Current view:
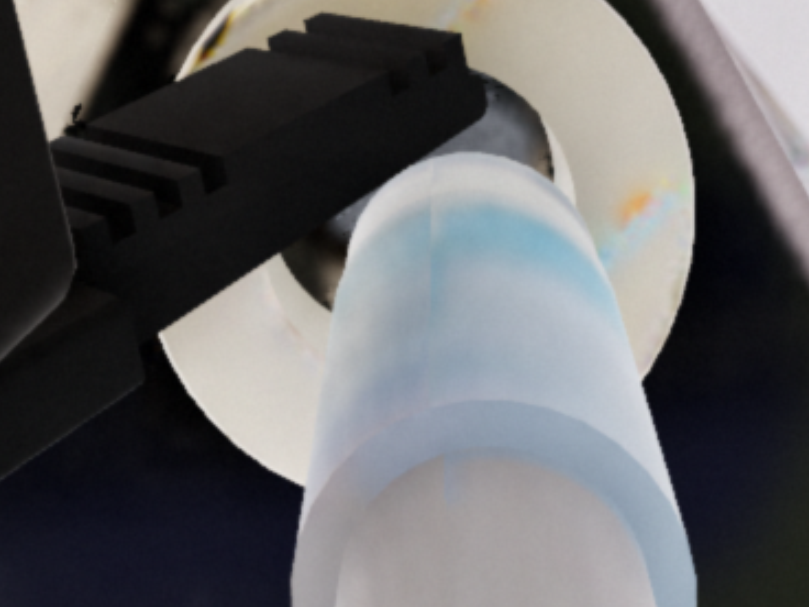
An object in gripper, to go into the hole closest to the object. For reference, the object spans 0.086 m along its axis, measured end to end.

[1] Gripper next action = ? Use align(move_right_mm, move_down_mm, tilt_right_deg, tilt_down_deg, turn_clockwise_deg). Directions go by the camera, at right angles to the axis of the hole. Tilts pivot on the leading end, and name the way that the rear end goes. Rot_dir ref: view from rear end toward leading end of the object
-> align(-4.3, -4.0, 4, -1, 0)
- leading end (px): (472, 277)
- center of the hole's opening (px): (419, 223)
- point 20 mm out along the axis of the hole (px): (433, 284)
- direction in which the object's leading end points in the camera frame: [-0.01, -0.07, 1.00]
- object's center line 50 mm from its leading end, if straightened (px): (540, 489)
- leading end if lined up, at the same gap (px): (420, 231)
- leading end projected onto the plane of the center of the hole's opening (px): (469, 269)
